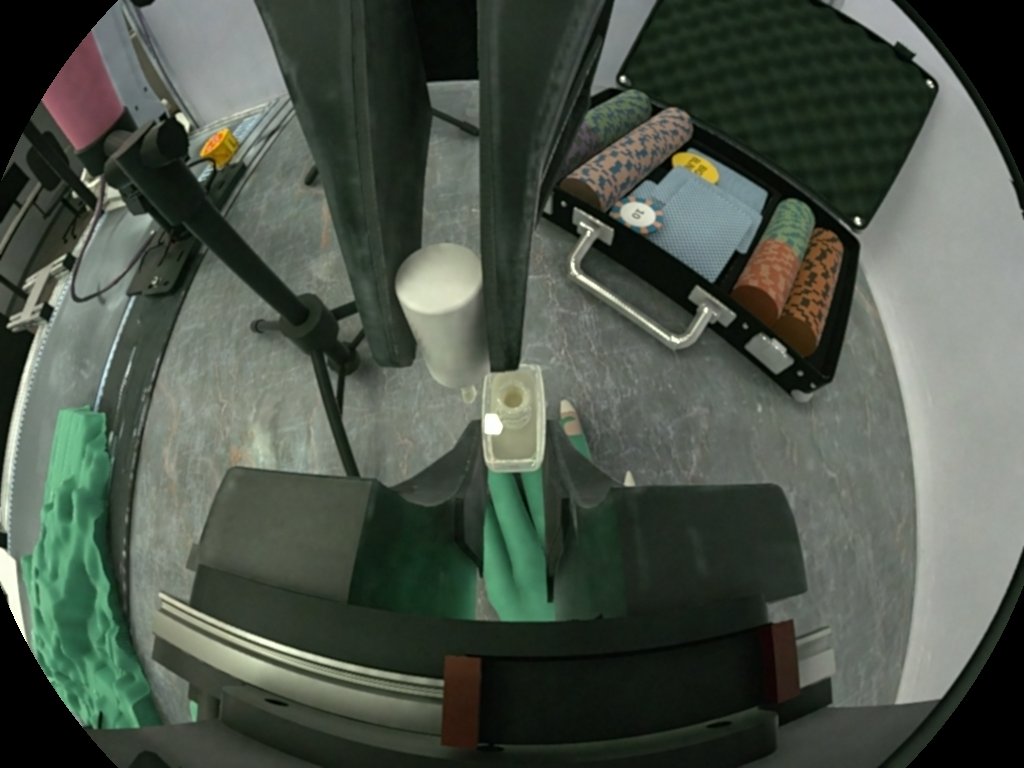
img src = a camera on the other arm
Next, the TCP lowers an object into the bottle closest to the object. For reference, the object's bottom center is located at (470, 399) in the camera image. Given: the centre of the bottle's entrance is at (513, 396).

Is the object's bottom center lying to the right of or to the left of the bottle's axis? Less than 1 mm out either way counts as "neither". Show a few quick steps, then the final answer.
Bottom at (470, 399), bottle at (513, 396)
Gap along the axis ≈ 1.5 mm
Pushed straight in, it lands at (471, 401)
Its miss has a component of 41.7 px to the left
Scale that way ≈ 3.3 px/mm
Offset = 41.7 / 3.3 = 12.6 mm
So: left
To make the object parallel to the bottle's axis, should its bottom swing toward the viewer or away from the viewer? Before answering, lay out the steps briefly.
Bottom at (470, 399)
50 mm back along its center line: (445, 301)
If it were straight, that would be at (434, 315)
The difference has a component of 10.6 px away from the viewer
At about 4.58 px/mm, that's 10.6 / 4.58 = 2.3 mm
Its top leans asin(2.3 / 50) = 3° that way, so its bottom points toward the viewer
So: away
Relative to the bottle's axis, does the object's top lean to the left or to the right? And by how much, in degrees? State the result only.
3° right
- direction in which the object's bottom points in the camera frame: [-0.01, 0.39, 0.92]
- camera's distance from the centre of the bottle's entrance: 11.5 cm
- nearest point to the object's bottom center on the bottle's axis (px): (512, 395)
